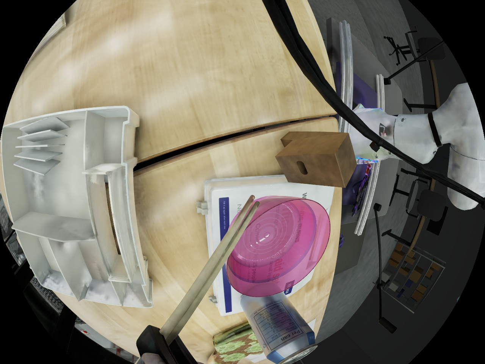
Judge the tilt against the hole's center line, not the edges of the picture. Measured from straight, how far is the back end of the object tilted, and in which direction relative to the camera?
10°, toward the camera
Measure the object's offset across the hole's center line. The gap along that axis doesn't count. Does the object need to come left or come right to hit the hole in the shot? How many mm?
Right, 10.2 mm
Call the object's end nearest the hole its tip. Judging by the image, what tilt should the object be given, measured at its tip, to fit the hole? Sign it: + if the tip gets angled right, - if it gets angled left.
13°
